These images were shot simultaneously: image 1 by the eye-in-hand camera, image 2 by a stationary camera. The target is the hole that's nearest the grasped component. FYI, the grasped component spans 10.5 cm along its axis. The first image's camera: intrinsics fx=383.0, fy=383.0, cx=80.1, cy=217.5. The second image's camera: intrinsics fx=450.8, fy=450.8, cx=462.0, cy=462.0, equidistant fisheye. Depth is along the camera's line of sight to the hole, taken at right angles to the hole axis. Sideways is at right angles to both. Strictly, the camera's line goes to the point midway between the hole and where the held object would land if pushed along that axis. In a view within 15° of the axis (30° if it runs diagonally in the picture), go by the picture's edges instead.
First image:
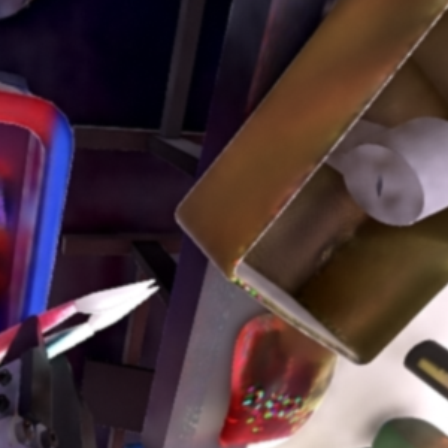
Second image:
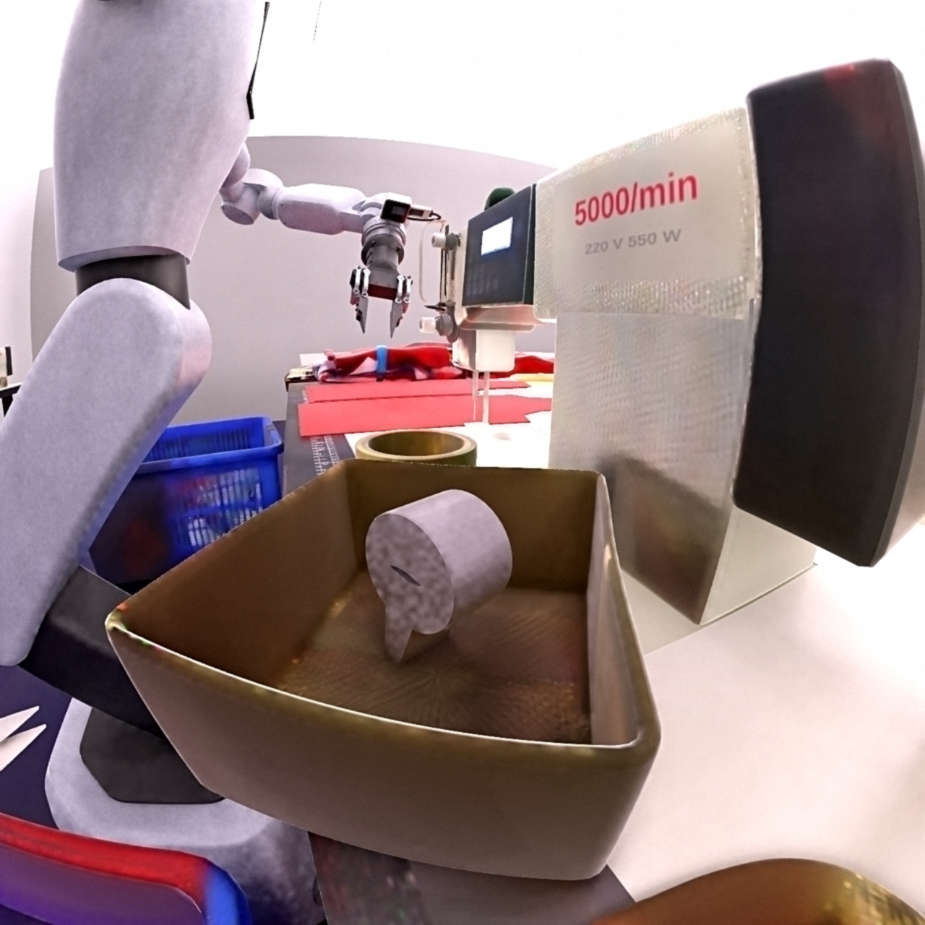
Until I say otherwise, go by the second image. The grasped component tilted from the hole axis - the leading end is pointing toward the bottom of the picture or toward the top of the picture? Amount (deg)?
10.2° up
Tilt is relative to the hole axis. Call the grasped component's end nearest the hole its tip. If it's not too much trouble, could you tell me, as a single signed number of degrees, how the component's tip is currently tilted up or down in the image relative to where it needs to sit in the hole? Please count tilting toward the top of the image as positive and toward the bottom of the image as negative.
+10.2°
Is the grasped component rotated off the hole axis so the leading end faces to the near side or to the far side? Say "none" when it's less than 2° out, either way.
none
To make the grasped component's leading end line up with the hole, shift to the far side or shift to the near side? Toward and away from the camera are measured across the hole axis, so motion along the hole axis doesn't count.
near side
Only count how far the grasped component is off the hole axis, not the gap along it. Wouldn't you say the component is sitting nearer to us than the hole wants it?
No
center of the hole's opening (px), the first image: [379, 185]
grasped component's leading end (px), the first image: [156, 283]
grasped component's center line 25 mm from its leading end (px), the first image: [105, 308]
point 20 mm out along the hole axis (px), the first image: [339, 204]
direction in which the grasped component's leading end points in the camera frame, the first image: [0.87, -0.46, -0.15]
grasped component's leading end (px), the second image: [42, 716]
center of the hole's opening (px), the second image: [405, 575]
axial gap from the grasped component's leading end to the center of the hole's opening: 109 mm
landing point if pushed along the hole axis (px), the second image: [397, 570]
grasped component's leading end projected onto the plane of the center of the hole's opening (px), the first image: [379, 178]
